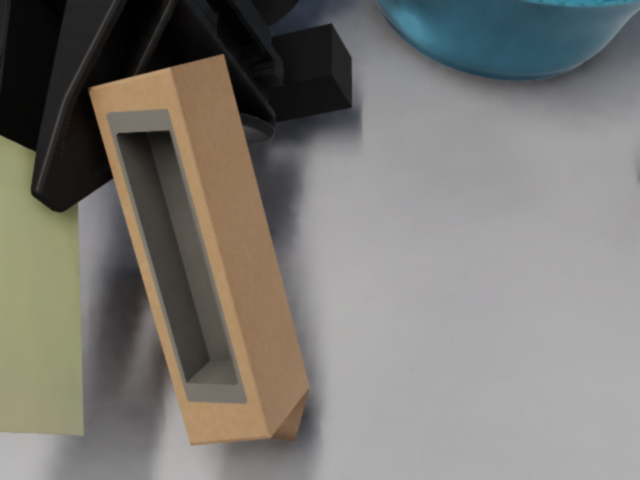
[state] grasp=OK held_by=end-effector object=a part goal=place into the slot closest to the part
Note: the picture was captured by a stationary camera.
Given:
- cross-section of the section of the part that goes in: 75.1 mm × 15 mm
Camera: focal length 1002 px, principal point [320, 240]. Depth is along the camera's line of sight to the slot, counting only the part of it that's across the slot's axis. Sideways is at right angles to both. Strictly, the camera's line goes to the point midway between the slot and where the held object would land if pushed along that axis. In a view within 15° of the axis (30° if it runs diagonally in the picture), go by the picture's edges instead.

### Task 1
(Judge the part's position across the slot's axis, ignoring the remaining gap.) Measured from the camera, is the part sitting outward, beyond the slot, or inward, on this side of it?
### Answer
Outward

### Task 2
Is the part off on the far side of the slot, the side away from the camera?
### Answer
Yes

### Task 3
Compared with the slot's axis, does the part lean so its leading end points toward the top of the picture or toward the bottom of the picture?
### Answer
down

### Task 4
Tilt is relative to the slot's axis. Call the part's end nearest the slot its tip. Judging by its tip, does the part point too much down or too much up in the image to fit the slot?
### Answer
down
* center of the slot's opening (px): [178, 261]
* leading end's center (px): [58, 298]
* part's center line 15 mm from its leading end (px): [23, 292]
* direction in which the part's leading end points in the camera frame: [0.38, 0.17, 0.91]
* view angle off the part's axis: 37.4 degrees
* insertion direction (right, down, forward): [0.30, -0.27, 0.92]
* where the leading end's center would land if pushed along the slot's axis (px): [90, 279]
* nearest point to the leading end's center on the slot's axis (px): [150, 280]
